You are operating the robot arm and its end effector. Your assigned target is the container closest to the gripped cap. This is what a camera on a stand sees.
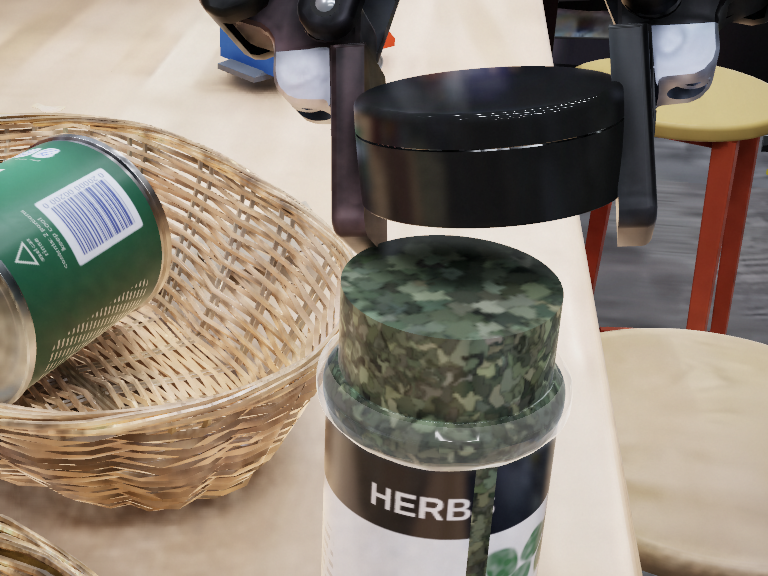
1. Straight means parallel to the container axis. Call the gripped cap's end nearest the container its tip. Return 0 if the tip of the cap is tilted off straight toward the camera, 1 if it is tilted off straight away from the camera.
0

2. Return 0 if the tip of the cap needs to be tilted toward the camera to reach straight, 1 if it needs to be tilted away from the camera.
1

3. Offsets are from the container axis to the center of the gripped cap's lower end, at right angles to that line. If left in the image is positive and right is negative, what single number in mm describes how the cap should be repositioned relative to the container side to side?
+6.0 mm

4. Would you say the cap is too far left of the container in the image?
No

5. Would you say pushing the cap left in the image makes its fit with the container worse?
No

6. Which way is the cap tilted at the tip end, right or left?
Right

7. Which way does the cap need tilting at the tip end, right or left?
Left

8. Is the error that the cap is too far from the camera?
Yes

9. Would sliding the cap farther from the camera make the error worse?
Yes

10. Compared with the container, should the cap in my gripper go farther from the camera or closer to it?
It should go closer to the camera.
